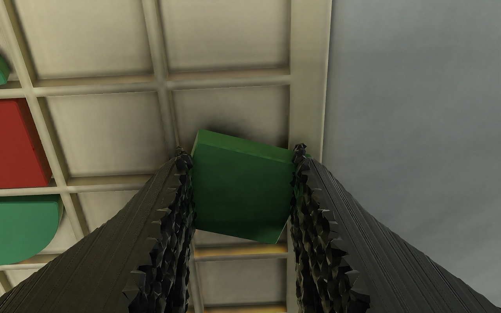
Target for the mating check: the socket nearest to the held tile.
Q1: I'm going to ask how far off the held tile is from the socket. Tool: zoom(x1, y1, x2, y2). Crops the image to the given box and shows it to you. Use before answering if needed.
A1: zoom(110, 33, 390, 313)
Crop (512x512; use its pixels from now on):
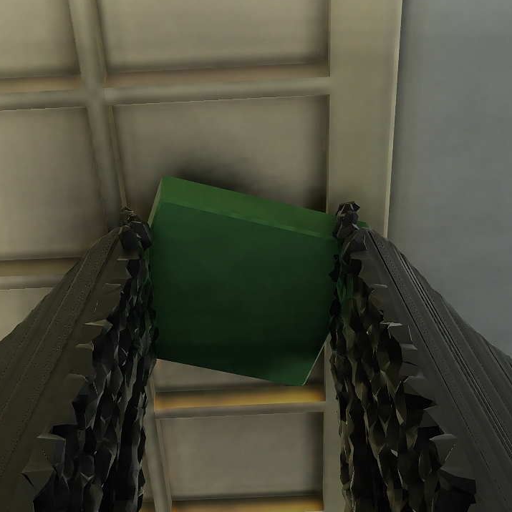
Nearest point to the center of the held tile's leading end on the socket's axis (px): x=223, y=238
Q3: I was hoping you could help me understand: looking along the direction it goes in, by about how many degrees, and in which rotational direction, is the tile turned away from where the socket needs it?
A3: 20° clockwise
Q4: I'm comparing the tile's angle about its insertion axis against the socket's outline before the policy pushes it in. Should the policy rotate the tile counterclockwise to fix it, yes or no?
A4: Yes.
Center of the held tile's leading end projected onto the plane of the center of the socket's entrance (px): x=237, y=224
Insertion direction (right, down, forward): [-0.02, -0.64, 0.77]
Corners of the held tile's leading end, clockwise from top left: x=162, y=173, x=370, y=222, x=301, y=362, x=115, y=325
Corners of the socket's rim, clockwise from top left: x=104, y=103, x=330, y=93, x=329, y=263, x=131, y=271
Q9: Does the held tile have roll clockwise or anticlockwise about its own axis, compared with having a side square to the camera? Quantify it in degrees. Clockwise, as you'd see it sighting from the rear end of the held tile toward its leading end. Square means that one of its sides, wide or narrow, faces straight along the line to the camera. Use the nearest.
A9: Clockwise, 17°
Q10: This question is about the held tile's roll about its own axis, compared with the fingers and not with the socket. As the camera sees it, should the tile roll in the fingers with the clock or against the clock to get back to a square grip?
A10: against the clock
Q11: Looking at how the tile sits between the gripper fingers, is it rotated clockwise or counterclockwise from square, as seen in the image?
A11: Clockwise
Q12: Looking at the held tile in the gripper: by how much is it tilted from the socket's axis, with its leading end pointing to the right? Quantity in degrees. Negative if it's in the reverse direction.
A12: 0
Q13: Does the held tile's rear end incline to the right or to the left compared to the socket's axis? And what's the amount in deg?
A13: 0°
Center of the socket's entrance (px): x=224, y=188
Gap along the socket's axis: 10.2 mm
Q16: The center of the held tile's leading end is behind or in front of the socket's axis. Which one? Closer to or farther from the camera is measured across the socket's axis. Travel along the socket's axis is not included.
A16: Behind
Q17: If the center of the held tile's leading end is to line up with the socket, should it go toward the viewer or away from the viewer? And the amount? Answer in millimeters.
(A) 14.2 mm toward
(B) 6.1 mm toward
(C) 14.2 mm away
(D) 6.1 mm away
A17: B
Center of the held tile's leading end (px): x=237, y=275
